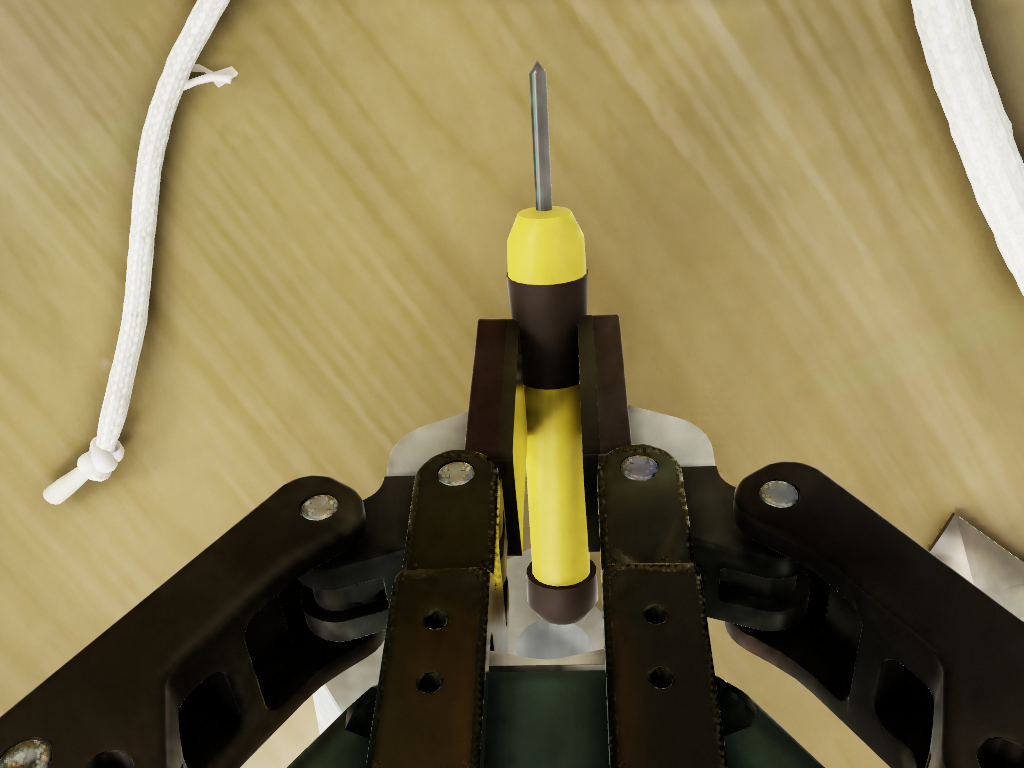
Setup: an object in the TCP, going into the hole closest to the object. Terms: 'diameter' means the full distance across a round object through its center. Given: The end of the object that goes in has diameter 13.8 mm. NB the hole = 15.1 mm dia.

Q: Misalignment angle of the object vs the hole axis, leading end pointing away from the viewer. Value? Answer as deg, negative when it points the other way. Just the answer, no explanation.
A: -16
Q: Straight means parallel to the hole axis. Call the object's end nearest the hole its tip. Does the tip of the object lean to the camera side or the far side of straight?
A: It leans to the camera side, by 16°.
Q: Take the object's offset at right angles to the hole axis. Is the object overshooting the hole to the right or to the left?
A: right
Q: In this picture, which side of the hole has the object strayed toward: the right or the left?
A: It has strayed toward the right.
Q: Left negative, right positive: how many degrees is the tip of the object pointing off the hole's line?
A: 4°
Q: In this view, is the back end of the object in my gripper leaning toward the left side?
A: Yes
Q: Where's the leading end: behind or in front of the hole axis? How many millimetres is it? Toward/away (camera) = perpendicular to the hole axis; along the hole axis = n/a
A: behind, 2.2 mm
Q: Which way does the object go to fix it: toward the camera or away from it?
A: Toward the camera, 2.2 mm.
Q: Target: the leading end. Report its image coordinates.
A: (563,609)
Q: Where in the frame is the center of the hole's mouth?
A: (553,648)
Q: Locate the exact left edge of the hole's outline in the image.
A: (515,646)
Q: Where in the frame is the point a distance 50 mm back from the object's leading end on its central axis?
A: (552,374)
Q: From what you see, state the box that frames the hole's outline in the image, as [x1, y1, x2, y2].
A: [516, 618, 591, 679]
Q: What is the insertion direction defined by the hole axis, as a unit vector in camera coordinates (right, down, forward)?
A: [0.00, 0.78, 0.62]
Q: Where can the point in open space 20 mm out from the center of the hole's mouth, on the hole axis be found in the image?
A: (556,581)
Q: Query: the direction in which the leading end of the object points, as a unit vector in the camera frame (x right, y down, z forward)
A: [0.06, 0.92, 0.38]
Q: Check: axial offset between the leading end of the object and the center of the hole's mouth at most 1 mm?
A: no
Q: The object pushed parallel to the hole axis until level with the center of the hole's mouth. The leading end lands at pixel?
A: (561,640)
